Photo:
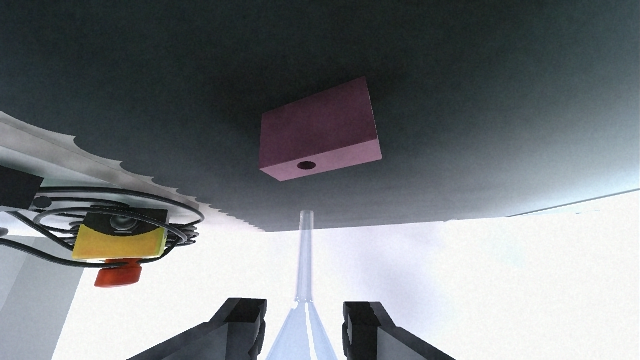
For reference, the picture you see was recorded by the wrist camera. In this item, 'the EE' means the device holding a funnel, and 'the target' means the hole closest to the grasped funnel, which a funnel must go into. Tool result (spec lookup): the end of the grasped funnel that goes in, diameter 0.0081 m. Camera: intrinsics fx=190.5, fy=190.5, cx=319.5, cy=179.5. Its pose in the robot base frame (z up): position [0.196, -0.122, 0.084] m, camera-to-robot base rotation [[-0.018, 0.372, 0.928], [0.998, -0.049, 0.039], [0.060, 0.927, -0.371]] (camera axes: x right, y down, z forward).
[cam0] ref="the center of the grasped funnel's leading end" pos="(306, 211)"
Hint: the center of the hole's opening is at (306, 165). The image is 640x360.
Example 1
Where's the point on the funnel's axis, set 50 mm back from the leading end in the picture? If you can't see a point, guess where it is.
(302, 347)

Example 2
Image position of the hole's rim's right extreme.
(316, 165)

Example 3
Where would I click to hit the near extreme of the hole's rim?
(306, 161)

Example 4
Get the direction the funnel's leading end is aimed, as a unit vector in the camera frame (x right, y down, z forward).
[0.00, -0.85, 0.53]

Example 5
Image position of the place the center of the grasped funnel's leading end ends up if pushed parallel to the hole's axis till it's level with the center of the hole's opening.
(305, 164)

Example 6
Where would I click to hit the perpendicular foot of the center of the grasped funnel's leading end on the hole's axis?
(308, 212)

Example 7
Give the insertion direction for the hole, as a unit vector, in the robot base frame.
[0.00, 0.00, -1.00]

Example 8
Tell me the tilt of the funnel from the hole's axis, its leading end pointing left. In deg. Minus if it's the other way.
-4

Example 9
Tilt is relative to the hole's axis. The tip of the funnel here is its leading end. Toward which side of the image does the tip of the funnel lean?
Right

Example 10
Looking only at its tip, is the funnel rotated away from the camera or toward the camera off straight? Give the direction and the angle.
Away from the camera, 10°

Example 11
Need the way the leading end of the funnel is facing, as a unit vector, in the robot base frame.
[0.17, 0.06, -0.98]

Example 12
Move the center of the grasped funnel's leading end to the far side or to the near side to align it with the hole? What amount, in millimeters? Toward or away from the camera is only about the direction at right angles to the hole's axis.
far side, 2 mm

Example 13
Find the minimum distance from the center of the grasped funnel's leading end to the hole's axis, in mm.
2 mm
